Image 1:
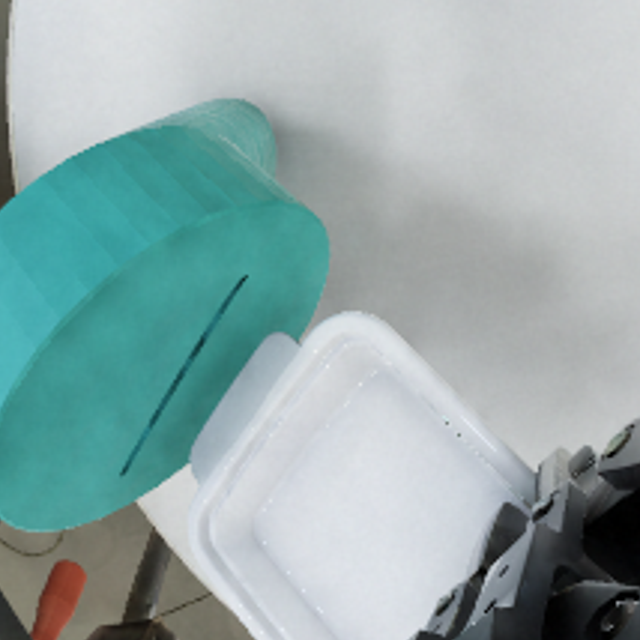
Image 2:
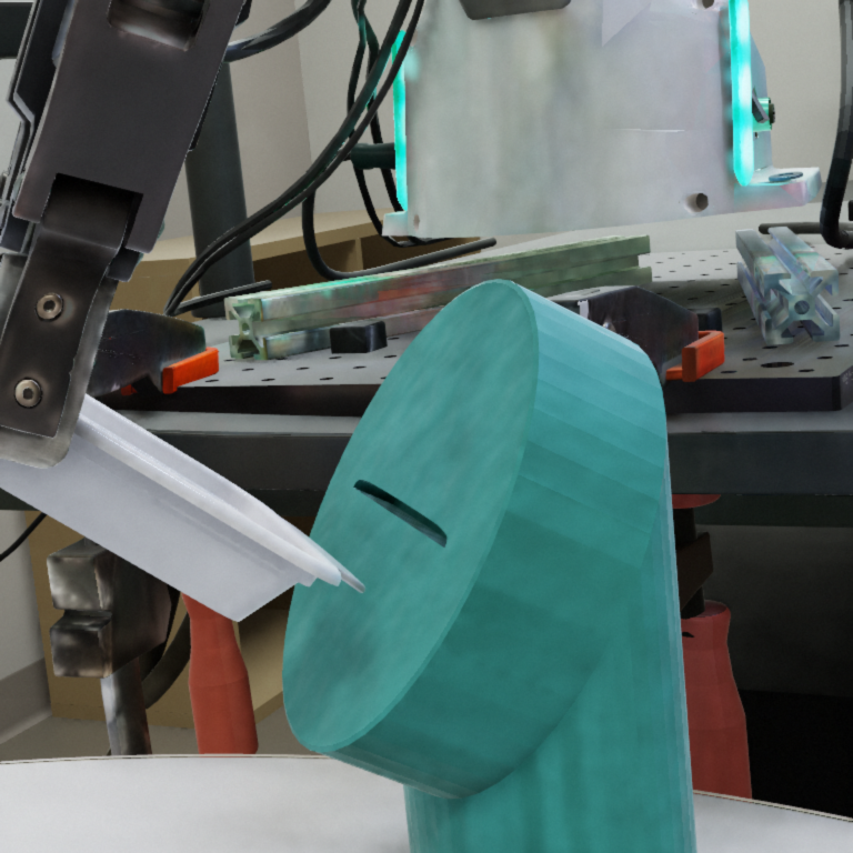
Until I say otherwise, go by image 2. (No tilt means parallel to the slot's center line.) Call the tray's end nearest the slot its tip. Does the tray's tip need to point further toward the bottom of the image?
No

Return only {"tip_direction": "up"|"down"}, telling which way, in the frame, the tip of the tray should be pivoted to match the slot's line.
{"tip_direction": "up"}

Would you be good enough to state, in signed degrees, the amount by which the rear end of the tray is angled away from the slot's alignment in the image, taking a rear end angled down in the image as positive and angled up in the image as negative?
-8°

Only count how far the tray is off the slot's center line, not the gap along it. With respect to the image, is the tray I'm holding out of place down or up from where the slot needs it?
down

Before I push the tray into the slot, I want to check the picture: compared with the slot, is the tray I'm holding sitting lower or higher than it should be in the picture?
lower

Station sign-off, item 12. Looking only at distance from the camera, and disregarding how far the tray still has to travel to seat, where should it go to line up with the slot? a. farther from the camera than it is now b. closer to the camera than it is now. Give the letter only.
b

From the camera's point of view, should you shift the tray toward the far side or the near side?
The near side

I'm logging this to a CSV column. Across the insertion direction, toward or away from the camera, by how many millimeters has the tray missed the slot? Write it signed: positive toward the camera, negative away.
-2.4
